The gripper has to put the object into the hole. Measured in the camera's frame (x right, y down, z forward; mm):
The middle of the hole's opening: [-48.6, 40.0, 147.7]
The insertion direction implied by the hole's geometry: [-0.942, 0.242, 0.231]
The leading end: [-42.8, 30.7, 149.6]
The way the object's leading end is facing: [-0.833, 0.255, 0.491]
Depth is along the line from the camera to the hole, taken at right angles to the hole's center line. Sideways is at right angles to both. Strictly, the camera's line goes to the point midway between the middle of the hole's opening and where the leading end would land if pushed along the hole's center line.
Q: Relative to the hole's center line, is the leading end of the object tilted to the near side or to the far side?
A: far side
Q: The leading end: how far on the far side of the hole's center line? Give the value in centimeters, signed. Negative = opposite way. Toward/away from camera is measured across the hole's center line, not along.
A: 0.23
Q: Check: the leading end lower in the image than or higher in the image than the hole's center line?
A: higher
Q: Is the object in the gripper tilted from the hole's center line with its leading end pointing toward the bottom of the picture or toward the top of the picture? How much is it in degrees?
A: 0°
